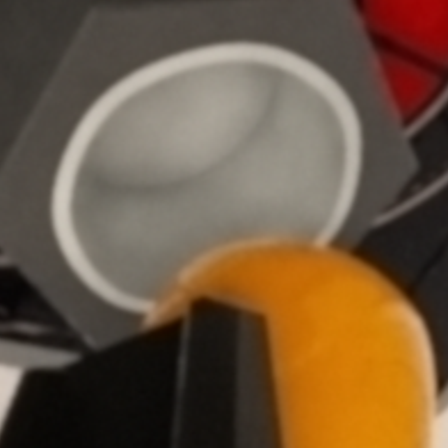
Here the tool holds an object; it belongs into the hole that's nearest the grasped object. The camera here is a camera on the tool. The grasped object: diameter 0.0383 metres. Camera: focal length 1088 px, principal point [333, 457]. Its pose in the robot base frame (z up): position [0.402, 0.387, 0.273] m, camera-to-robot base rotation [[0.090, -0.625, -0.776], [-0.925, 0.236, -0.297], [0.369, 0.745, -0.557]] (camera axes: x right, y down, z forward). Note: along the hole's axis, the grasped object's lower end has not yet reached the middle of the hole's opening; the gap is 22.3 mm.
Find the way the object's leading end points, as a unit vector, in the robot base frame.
[0.14, -0.46, -0.88]

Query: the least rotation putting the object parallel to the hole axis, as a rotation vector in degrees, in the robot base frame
[27, 8, 0]

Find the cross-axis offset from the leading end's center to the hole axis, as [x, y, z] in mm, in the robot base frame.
[2.7, 3.4, 0.0]

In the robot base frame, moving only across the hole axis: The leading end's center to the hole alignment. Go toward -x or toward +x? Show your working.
Move to the right ≈ -2.2 mm, along [0.38, -0.93, 0.00]
Move further from the camera ≈ -3.8 mm, along [-0.93, -0.38, 0.00]
x: -2.2 × 0.38 + -3.8 × -0.93 = 2.7 mm
Answer: +x

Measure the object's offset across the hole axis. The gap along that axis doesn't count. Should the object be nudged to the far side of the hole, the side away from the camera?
No

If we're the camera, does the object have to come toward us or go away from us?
toward us

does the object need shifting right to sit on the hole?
no

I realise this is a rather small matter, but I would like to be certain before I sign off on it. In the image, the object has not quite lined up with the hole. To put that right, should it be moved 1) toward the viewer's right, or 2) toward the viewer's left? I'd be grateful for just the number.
2

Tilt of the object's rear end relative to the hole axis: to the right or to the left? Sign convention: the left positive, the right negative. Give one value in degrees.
28

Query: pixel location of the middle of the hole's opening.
[213, 193]

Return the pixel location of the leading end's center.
[293, 314]

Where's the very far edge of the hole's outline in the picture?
[260, 285]

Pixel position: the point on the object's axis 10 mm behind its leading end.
[282, 378]

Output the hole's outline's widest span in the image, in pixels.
292 px

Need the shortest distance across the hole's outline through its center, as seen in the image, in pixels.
229 px

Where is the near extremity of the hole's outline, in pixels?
[153, 79]

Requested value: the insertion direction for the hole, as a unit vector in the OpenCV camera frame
[-0.37, -0.74, 0.56]

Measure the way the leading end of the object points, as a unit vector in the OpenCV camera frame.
[0.11, -0.85, 0.52]

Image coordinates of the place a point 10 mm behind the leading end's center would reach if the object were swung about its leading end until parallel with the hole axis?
[322, 369]

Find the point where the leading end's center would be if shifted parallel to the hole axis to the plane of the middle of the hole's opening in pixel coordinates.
[236, 205]
